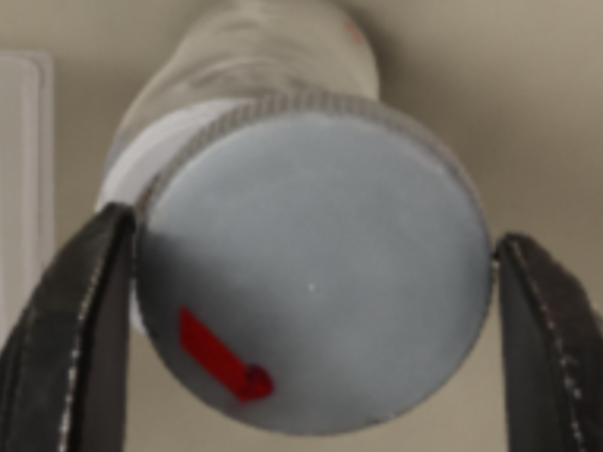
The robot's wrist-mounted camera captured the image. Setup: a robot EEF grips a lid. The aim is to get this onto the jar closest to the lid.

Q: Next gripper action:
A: Shift the lid 12 mm left and 5 mm away from the camera. Then push it straight on.
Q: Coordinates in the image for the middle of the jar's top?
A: x=234, y=248
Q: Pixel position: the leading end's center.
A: x=314, y=260
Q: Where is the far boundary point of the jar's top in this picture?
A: x=217, y=370
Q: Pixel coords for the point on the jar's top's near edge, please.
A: x=254, y=113
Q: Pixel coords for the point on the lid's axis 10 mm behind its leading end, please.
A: x=313, y=289
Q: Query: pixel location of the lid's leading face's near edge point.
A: x=344, y=91
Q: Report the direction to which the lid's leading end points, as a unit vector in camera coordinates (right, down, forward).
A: [-0.07, -0.45, 0.89]
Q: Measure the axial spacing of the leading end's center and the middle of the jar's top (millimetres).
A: 13
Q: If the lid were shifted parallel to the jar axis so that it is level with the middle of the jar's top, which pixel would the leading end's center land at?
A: x=316, y=227
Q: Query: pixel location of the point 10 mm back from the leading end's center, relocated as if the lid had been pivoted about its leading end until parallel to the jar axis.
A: x=312, y=288
